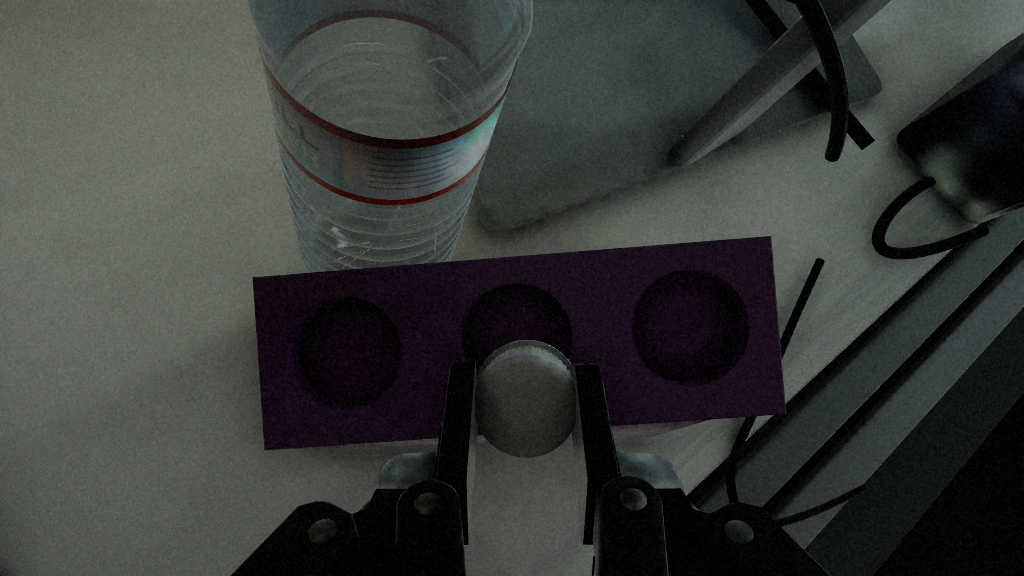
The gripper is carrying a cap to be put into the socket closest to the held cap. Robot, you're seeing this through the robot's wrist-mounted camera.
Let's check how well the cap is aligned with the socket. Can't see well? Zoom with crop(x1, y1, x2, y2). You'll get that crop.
crop(360, 210, 690, 540)
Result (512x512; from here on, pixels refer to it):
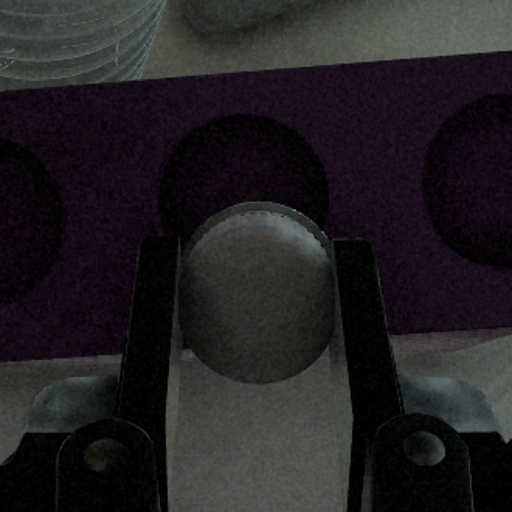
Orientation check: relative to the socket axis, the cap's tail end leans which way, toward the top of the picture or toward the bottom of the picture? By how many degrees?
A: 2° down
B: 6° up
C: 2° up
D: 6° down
D
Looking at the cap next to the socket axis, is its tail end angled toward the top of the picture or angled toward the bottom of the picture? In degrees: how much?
6° down
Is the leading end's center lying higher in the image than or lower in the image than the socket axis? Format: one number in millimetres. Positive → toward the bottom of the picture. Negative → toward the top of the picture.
12.3
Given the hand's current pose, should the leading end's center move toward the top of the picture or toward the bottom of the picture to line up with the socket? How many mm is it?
12.3 mm up
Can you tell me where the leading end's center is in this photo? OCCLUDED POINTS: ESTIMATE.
[259, 280]
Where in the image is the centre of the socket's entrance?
[241, 202]
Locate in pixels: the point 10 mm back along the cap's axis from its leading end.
[258, 295]
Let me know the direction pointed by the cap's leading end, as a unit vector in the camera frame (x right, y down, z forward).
[0.04, -0.10, 0.99]
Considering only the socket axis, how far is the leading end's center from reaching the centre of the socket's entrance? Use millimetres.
Hard to tell when looking along the axis: probably 5 to 25 mm. A look from the side would settle it.
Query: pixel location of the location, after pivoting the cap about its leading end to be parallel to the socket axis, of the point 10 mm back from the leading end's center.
[258, 288]
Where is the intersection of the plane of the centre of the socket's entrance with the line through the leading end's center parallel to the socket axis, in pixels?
[260, 269]
